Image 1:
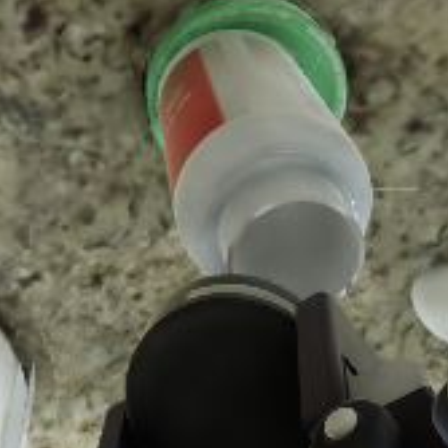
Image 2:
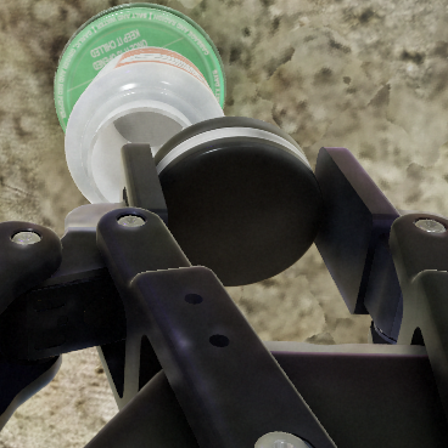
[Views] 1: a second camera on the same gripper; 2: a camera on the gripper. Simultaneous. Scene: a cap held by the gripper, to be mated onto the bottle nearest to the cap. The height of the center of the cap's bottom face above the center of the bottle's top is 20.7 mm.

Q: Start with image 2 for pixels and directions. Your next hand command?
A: Tilt the cap's back end 4° left and 18° toward the top of the picture, pivoting on its leading end. Move the cap 19.9 mm left. Then slide it straight on.
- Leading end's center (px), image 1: (236, 366)
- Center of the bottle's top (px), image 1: (296, 259)
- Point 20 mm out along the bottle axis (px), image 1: (318, 313)
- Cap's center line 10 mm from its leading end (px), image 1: (231, 392)
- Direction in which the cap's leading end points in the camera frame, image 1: [0.12, -0.17, 0.98]
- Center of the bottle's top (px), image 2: (144, 164)
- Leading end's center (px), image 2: (225, 188)
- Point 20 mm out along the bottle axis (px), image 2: (143, 182)
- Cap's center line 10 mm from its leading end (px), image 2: (231, 211)
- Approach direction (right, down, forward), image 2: [0.11, -0.24, 0.97]
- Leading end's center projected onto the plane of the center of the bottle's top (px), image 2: (218, 168)
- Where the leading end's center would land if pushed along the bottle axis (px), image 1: (222, 305)

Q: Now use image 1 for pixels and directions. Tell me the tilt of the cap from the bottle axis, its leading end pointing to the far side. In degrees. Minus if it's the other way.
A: +16

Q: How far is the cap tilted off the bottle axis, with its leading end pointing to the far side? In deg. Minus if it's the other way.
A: +16
